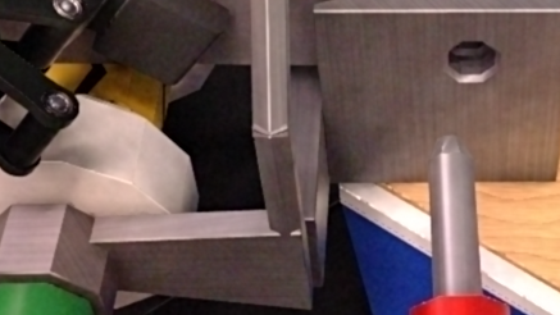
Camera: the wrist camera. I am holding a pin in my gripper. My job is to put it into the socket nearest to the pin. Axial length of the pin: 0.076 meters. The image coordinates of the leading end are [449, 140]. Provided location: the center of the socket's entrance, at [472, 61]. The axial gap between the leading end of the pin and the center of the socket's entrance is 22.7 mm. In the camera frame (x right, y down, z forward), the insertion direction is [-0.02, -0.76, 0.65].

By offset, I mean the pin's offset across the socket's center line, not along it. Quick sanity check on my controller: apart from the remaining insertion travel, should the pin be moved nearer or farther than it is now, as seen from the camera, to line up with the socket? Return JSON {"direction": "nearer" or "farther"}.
{"direction": "farther"}
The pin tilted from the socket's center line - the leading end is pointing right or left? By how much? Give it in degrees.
1.4 degrees left
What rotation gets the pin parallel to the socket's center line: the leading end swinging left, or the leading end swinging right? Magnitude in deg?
1.4 degrees right
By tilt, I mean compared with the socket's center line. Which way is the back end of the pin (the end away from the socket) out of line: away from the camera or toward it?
Away from the camera
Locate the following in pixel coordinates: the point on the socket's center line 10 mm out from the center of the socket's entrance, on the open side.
[473, 99]
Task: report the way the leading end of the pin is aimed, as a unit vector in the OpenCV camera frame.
[-0.05, -0.86, 0.51]
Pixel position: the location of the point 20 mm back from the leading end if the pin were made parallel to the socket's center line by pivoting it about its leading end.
[451, 230]
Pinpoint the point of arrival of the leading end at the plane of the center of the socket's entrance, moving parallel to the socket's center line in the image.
[446, 51]
